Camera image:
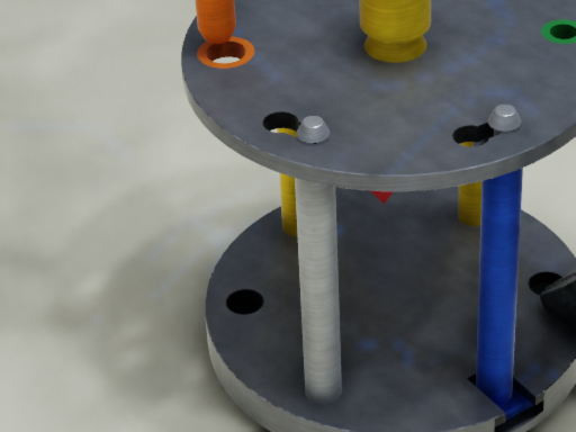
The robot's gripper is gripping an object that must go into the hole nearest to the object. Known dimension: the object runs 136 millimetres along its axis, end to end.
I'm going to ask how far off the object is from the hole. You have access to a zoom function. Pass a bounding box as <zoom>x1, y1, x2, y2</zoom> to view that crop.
<zoom>170, 0, 290, 120</zoom>
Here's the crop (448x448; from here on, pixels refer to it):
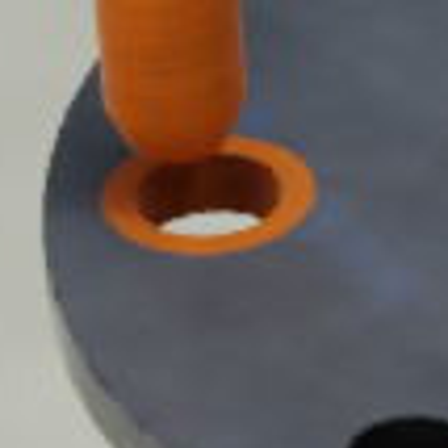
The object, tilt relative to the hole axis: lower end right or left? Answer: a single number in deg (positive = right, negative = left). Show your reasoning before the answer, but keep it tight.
Lower end at [179, 135]
10 mm back along its center line: [169, 34]
If it were straight, that would be at [171, 34]
The difference has a component of 1.3 px left
At about 12.08 px/mm, that's 1.3 / 12.08 = 0.1 mm
Its top leans asin(0.1 / 10) = 1° that way, so its lower end points right
Answer: 1
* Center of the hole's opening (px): [208, 194]
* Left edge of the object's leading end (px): [120, 140]
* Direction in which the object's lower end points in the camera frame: [0.05, 0.78, 0.63]
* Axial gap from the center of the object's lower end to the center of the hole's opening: 4.7 mm
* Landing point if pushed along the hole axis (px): [182, 183]
